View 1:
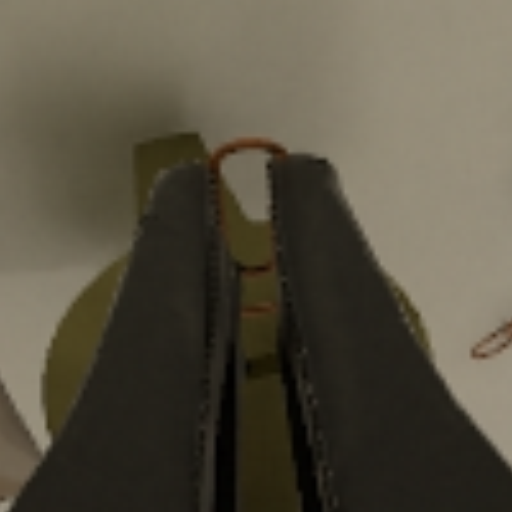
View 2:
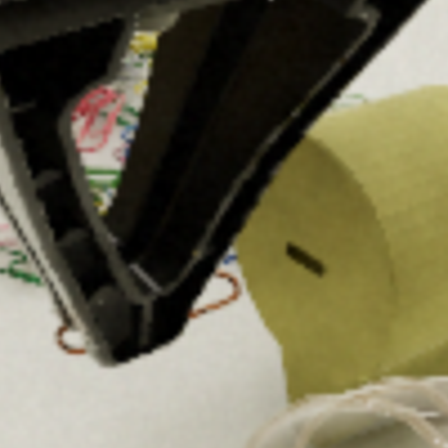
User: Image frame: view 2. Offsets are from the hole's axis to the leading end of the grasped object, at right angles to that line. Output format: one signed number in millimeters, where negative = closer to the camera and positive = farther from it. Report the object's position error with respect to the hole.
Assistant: 3.2

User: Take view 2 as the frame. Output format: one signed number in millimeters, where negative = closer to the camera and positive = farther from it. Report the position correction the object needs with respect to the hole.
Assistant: -3.2

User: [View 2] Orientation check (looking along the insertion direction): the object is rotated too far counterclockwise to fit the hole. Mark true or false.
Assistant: False

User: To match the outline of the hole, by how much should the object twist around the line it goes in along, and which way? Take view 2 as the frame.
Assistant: Anticlockwise, 11°.

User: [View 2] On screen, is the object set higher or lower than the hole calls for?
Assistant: higher

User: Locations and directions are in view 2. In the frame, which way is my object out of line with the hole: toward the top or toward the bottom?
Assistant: top
